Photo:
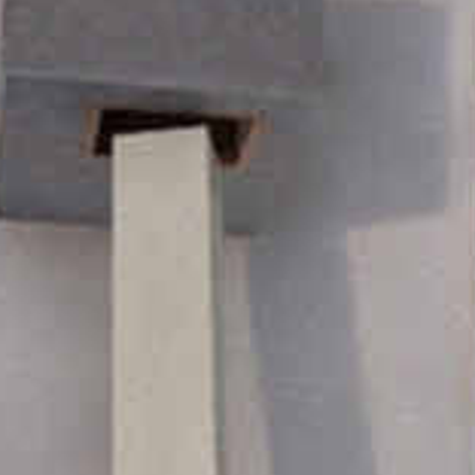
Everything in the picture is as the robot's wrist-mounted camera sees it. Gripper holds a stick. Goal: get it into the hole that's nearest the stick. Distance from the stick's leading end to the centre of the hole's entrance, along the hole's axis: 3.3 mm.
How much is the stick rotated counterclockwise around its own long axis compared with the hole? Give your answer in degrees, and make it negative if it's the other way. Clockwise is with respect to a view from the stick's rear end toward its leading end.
+16
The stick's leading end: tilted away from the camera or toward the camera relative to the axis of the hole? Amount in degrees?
Away, 14°
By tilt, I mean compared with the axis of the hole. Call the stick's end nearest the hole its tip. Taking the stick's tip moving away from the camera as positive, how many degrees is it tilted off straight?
14°
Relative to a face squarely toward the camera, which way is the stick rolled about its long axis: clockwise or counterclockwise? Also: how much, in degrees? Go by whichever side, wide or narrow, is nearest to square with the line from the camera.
Counterclockwise, 10°
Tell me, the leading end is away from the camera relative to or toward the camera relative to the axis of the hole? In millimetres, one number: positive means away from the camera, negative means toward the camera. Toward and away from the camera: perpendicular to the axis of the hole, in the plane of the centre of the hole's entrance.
-5.1
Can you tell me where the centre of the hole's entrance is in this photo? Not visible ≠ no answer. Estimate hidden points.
(171, 137)
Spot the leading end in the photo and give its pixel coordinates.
(167, 153)
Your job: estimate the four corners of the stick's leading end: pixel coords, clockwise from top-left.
(113, 135), (207, 126), (220, 171), (129, 180)
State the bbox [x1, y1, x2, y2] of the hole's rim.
[92, 107, 254, 165]
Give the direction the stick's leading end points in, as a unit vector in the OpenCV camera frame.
[-0.03, -0.90, 0.44]
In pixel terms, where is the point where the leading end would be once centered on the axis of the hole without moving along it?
(169, 173)
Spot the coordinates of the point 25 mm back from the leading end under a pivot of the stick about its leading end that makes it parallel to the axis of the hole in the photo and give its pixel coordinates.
(154, 440)
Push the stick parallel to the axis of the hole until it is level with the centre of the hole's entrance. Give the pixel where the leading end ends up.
(169, 116)
